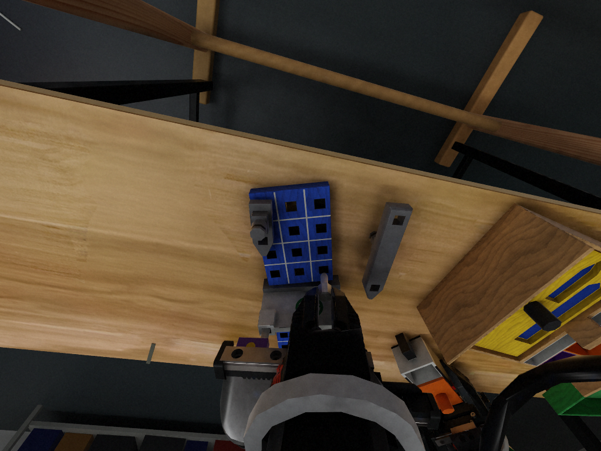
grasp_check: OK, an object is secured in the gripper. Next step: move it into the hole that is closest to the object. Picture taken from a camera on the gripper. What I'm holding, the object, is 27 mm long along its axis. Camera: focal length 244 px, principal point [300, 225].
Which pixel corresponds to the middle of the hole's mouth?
[323, 269]
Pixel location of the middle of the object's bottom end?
[323, 274]
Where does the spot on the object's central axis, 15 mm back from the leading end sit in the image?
[324, 286]
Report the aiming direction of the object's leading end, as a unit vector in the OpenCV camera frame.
[0.05, -0.53, 0.85]
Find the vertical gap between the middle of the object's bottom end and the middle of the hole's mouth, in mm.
3.0
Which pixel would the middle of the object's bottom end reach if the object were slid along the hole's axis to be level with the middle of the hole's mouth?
[323, 271]
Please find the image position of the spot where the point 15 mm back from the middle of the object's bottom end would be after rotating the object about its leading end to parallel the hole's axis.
[325, 286]
